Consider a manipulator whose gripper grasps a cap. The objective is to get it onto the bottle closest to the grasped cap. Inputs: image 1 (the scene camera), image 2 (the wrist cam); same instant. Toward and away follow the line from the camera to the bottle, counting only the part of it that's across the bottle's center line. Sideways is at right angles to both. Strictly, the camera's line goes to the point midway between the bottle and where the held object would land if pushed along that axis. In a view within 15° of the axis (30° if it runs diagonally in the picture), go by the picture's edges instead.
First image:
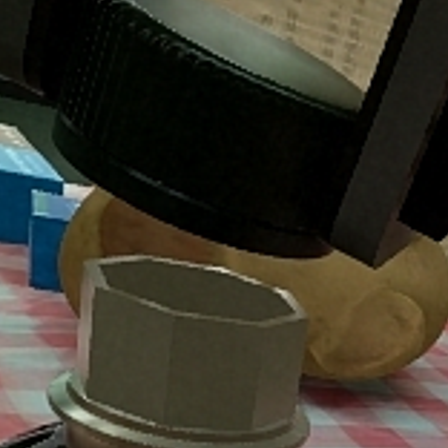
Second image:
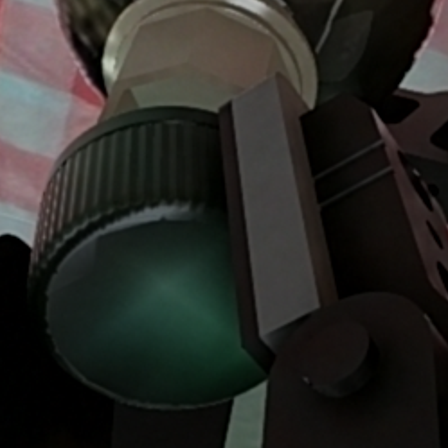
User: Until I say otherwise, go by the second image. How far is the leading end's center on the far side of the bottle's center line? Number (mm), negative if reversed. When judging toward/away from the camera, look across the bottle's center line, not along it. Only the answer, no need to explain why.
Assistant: 1

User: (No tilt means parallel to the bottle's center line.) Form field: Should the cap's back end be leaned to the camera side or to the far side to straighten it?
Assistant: The back end should be leaned 6° to the far side.

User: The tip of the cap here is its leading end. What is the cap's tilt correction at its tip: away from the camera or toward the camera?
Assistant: The tip needs 6° toward the camera.

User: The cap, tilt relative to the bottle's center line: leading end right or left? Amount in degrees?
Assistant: Left, 10 degrees

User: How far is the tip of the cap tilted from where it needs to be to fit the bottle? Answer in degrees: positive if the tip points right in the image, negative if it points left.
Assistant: -10°
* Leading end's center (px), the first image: (204, 191)
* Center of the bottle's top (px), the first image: (200, 289)
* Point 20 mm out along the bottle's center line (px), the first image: (220, 117)
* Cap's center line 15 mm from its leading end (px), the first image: (244, 66)
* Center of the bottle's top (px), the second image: (186, 147)
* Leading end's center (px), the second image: (170, 214)
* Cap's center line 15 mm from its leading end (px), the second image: (169, 301)
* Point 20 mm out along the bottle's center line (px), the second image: (151, 255)
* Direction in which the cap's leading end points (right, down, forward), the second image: [0.01, -0.58, 0.82]
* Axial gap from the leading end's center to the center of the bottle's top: 12 mm
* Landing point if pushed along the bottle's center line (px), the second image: (189, 155)
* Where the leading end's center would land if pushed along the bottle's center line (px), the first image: (193, 289)

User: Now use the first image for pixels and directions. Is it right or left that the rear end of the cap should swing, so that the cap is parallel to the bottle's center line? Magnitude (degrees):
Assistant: Left, 9 degrees
